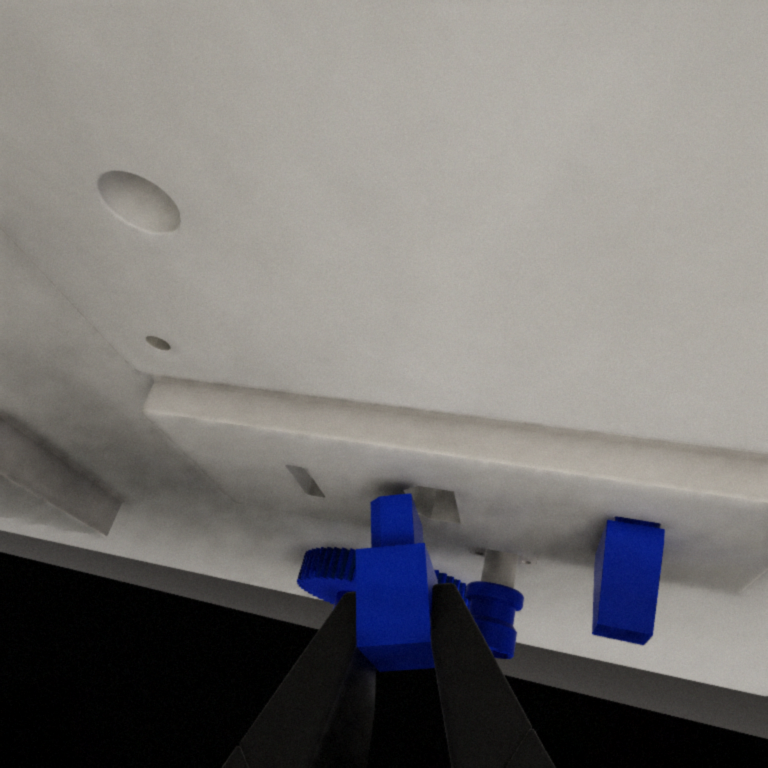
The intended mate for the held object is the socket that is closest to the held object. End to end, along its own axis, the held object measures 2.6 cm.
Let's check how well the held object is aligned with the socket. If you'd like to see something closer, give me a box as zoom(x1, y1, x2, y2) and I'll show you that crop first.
zoom(240, 390, 560, 710)
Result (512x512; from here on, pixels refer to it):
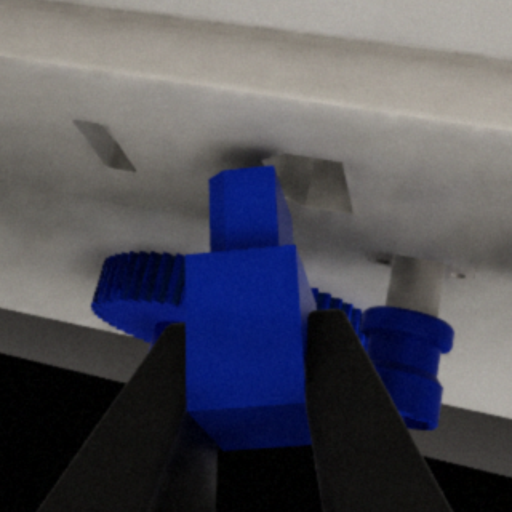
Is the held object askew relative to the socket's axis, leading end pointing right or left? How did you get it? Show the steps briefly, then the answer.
Leading end at (250, 196)
20 mm back along its center line: (258, 368)
If it were straight, that would be at (210, 366)
The difference has a component of 47.1 px right
At about 9.1 px/mm, that's 47.1 / 9.1 = 5.2 mm
Its rear end leans asin(5.2 / 20) = 15° that way, so its leading end points left
So: left
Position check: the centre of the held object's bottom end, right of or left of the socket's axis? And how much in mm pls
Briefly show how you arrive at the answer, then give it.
Leading end at (250, 196), socket at (307, 184)
Gap along the axis ≈ 4.6 mm
Pushed straight in, it lands at (259, 160)
Its miss has a component of 52.2 px left
Scale that way ≈ 8.13 px/mm
Offset = 52.2 / 8.13 = 6.4 mm
So: 6.4 mm left
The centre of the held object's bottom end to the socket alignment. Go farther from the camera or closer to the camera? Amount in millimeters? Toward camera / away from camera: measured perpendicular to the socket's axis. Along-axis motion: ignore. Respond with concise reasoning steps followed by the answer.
Leading end at (250, 196), socket at (307, 184)
Gap along the axis ≈ 4.6 mm
Pushed straight in, it lands at (259, 160)
Its miss has a component of 11.7 px closer to the camera
Scale that way ≈ 2.66 px/mm
Offset = 11.7 / 2.66 = 4.4 mm
So: 4.4 mm farther
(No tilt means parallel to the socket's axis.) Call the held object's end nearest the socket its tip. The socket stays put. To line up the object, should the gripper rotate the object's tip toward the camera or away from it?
Rotate the tip 6° toward the camera.
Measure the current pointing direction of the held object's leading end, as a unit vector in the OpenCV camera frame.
[-0.03, -0.83, 0.56]
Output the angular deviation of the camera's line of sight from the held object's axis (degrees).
67
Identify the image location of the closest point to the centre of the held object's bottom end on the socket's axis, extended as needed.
(300, 219)
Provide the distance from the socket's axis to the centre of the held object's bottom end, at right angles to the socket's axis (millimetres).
7.8
